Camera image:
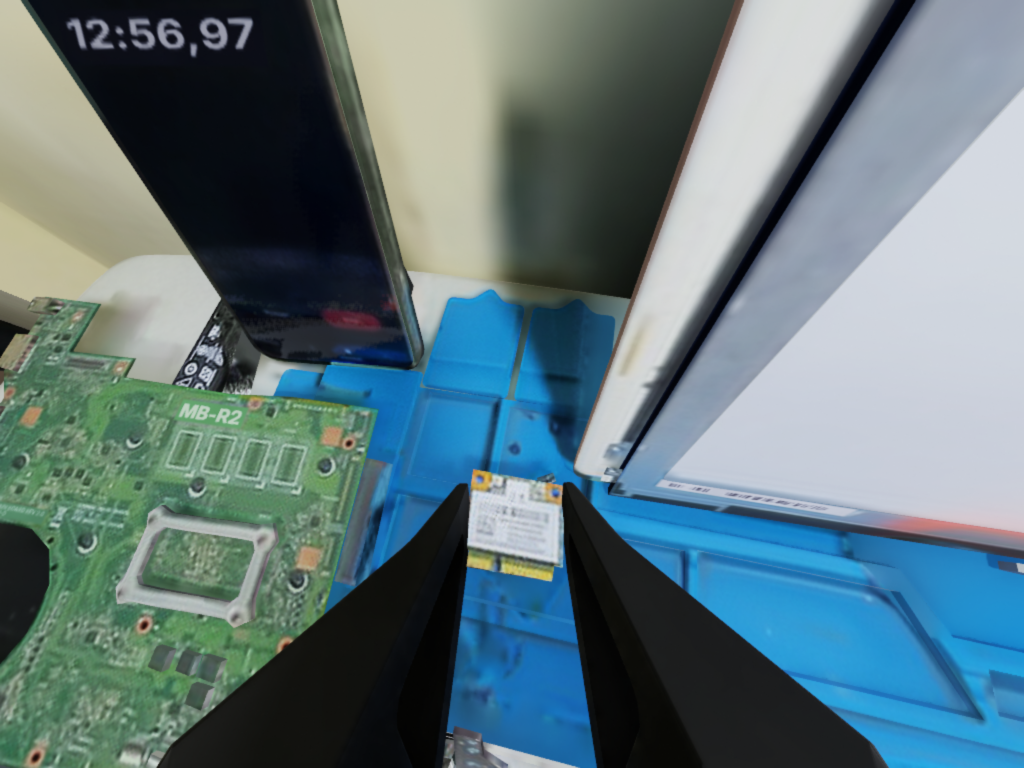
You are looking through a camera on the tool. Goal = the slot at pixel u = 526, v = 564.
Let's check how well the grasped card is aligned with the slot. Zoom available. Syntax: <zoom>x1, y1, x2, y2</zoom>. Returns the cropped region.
<zoom>210, 148, 830, 768</zoom>
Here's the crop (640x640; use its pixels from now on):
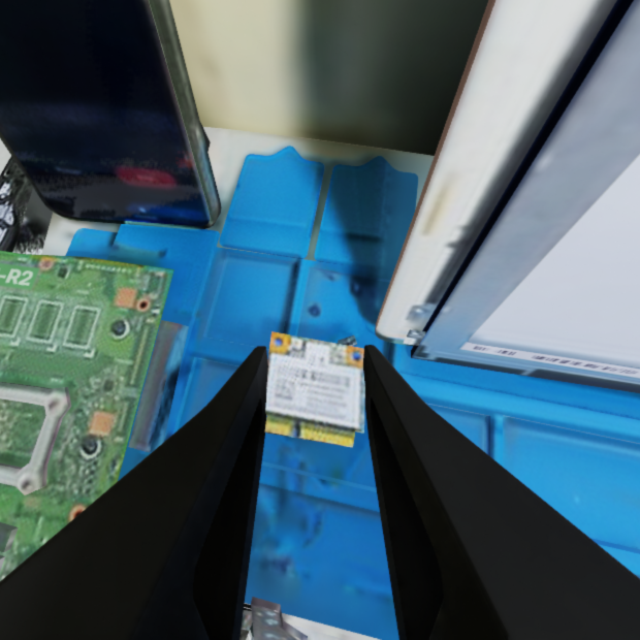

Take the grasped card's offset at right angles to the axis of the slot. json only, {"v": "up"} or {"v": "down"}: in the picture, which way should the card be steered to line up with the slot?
{"v": "down"}

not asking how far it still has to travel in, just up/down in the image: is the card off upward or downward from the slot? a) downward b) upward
b

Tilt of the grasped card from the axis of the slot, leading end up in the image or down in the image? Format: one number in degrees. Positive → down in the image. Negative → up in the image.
13.7

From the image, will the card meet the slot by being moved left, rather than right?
No
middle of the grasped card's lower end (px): (313, 387)
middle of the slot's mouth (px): (327, 429)
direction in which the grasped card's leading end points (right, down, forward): [0.02, 0.55, 0.83]

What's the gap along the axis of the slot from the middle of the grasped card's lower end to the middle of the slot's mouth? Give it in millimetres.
Can't tell exactly when looking along the axis: about 15 to 30 mm. A look from the side would help.
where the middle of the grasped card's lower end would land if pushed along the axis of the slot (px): (317, 384)
